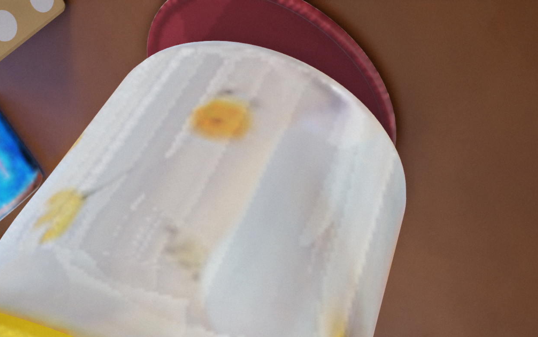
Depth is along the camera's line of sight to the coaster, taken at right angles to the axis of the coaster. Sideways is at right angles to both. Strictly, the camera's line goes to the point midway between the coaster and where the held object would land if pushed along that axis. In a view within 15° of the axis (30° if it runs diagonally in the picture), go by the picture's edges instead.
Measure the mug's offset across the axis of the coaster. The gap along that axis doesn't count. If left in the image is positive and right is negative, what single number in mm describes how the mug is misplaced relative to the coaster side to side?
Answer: -8.5 mm
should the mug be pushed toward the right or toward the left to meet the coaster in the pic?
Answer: toward the left
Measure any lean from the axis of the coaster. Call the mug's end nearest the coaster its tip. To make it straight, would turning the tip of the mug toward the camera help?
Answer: Yes
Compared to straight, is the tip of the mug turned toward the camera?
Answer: No
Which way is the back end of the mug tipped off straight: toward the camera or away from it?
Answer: The back end is tipped toward the camera.
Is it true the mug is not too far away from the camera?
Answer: Yes
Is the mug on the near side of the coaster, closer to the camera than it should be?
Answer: Yes
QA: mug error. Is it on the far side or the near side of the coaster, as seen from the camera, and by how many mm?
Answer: Near side, 5.9 mm
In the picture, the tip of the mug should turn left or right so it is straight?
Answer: right
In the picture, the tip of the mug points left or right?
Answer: left
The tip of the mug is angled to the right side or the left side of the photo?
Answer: It is angled to the left side.
